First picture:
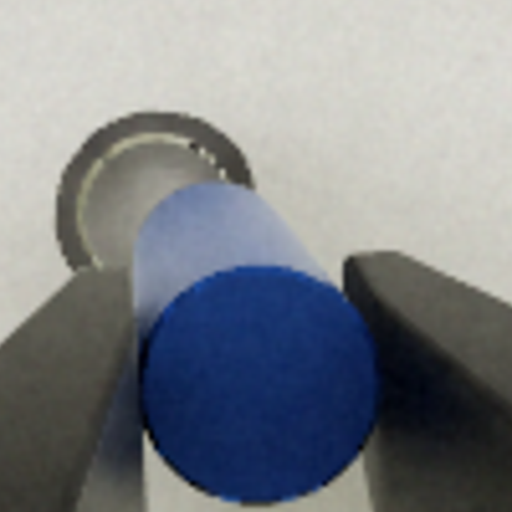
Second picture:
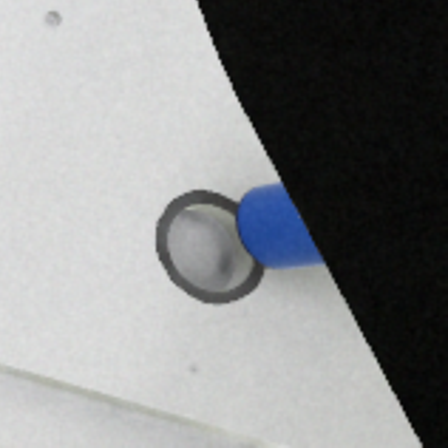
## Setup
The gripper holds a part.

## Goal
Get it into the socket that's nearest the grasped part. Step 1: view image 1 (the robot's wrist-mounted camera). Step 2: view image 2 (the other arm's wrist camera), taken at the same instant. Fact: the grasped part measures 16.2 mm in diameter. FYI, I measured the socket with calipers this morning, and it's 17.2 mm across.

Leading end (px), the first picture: [213, 260]
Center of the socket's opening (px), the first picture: [155, 212]
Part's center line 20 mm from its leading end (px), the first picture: [227, 300]
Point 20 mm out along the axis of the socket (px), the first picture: [143, 200]
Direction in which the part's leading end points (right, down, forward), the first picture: [0.02, -0.09, 1.00]
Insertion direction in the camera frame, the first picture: [0.09, 0.10, 0.99]
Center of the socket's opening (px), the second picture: [211, 247]
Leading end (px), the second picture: [271, 227]
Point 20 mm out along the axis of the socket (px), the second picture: [260, 233]
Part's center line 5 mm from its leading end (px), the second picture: [289, 224]
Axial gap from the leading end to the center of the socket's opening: 9 mm
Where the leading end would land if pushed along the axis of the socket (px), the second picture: [248, 233]
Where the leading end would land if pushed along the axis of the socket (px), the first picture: [214, 262]
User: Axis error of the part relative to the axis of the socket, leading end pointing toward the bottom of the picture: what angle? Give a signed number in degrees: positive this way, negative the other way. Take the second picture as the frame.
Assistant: -5
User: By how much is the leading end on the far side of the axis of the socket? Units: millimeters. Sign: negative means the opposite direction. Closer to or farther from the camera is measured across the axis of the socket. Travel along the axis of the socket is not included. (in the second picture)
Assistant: +8
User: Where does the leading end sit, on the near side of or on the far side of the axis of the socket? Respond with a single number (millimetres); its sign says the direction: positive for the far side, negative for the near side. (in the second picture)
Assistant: +8
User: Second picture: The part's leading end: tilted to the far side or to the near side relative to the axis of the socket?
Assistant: Near side
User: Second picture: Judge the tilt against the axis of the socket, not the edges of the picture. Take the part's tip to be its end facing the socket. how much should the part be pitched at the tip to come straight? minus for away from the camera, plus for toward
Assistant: -11°
